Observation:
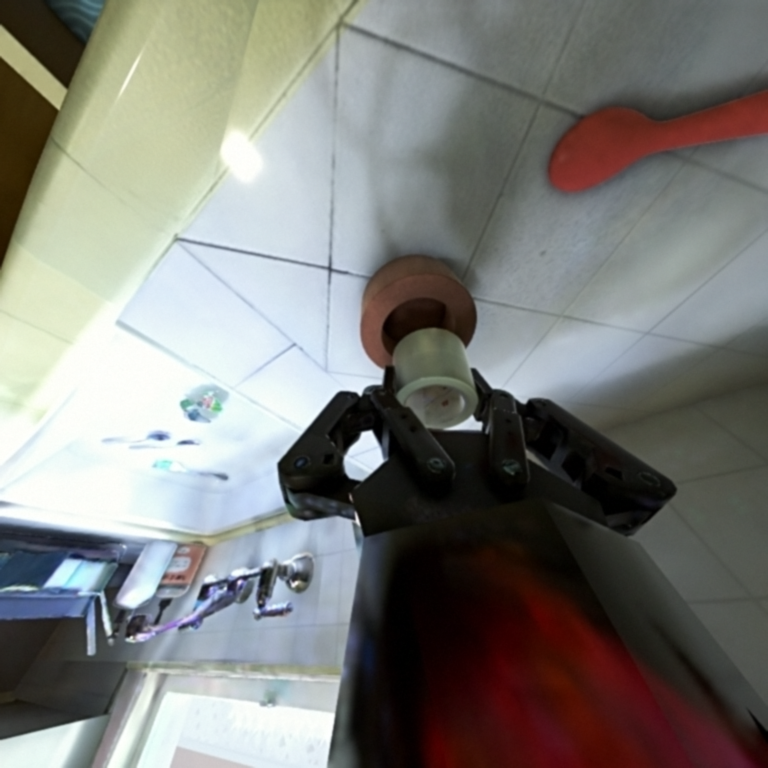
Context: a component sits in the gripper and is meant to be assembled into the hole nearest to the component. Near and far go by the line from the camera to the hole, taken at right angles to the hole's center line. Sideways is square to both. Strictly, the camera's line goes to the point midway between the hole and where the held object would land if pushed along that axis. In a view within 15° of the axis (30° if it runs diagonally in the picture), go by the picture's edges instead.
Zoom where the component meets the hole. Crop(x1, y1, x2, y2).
crop(340, 240, 540, 440)
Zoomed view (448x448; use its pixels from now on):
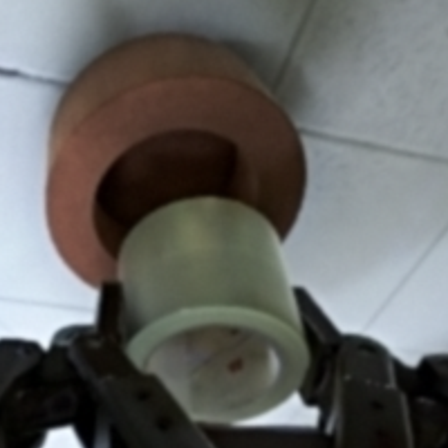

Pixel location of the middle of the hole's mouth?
(175, 210)

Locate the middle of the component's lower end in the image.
(197, 266)

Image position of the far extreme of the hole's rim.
(193, 271)

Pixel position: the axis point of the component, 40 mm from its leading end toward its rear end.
(208, 353)

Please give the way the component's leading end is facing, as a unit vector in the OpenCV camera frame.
[0.05, -0.73, 0.68]

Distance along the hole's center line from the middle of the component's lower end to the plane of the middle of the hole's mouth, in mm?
10.1 mm

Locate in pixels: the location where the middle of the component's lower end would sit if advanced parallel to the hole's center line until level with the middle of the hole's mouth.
(192, 249)

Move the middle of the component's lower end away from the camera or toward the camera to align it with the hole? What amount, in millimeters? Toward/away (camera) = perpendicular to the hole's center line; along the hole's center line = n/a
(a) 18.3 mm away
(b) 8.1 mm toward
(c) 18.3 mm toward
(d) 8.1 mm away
c

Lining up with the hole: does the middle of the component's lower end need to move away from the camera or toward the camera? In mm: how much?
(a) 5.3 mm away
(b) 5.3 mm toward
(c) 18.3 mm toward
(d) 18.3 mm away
c

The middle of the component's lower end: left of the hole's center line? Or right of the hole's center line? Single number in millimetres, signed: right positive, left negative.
1.8

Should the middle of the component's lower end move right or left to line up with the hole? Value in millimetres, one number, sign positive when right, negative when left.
-1.8

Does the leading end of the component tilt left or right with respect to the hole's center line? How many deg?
Right, 7 degrees

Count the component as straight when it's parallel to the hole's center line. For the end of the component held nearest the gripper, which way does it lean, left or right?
left

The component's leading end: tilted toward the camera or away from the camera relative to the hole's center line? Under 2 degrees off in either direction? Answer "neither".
neither

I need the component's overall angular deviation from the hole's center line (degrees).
7 degrees
